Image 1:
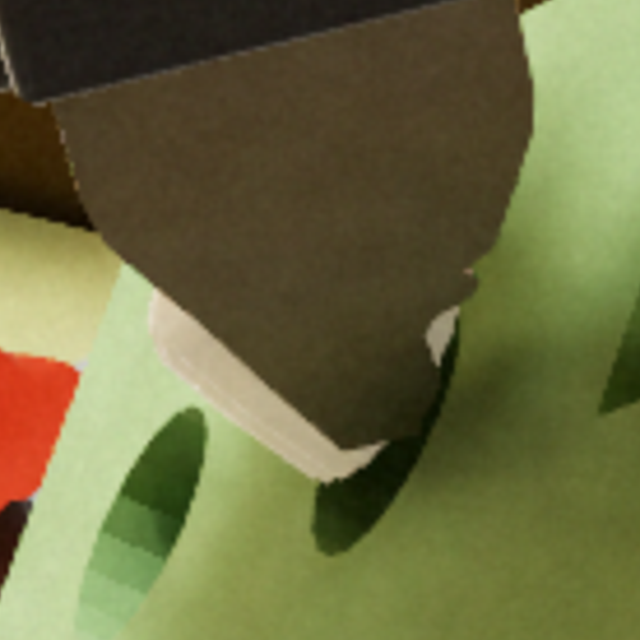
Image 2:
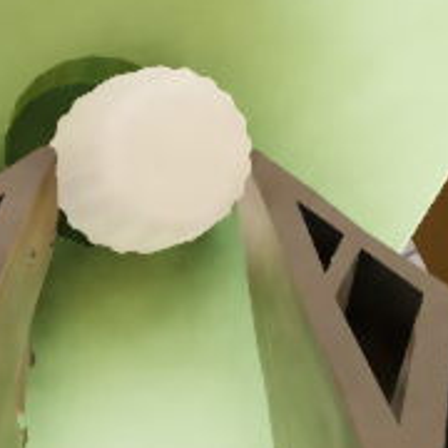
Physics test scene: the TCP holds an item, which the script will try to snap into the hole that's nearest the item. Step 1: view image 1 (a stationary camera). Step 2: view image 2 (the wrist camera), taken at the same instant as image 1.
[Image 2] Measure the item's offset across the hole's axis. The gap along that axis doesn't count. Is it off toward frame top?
No

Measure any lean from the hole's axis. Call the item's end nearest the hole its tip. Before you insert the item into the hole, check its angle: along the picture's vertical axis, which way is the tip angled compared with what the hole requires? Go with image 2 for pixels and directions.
Up

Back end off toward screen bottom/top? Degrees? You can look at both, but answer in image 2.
Toward screen bottom, 6.5°

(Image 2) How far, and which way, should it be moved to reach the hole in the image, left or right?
2.5 mm left

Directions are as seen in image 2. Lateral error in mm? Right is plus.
2.5 mm
